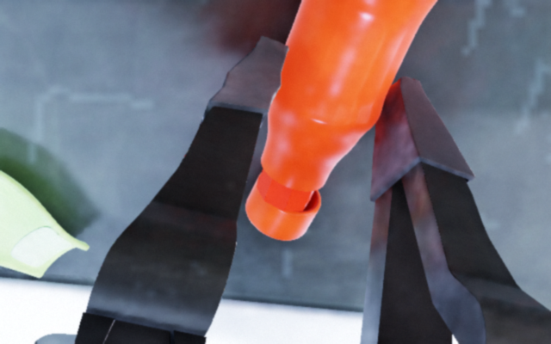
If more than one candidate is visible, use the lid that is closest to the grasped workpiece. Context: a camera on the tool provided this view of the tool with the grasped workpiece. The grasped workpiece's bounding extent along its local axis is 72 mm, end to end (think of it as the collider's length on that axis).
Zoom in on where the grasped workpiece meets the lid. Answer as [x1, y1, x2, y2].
[160, 0, 470, 310]
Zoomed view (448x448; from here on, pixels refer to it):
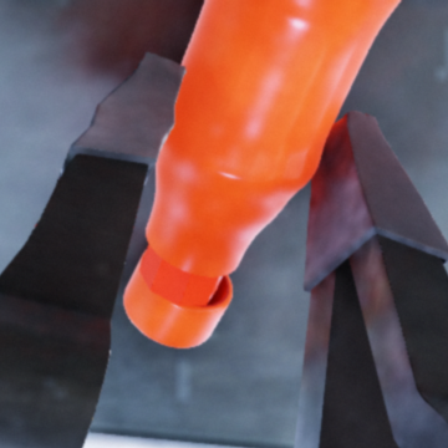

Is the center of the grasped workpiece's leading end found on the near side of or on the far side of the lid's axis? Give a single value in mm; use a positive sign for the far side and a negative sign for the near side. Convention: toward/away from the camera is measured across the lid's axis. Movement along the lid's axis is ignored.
-8

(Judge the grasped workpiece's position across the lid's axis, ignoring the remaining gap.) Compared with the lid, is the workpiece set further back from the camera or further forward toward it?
Further forward

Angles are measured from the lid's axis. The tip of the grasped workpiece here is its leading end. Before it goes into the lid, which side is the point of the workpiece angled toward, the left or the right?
It's angled toward the right.

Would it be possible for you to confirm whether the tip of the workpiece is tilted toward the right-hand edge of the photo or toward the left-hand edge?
It is tilted toward the right-hand edge.

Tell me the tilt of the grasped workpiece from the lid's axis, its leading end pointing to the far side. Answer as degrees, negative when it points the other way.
-1.9

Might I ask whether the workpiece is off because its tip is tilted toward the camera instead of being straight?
Yes
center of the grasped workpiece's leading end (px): (177, 280)
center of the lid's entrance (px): (188, 274)
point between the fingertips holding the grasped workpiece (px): (249, 100)
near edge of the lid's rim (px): (176, 297)
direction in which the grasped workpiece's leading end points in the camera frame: [-0.31, 0.77, 0.55]
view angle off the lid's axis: 53.5°
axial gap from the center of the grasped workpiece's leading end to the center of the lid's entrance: 3 mm
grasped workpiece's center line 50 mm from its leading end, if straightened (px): (292, 67)
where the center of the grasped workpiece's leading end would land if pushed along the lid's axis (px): (172, 291)
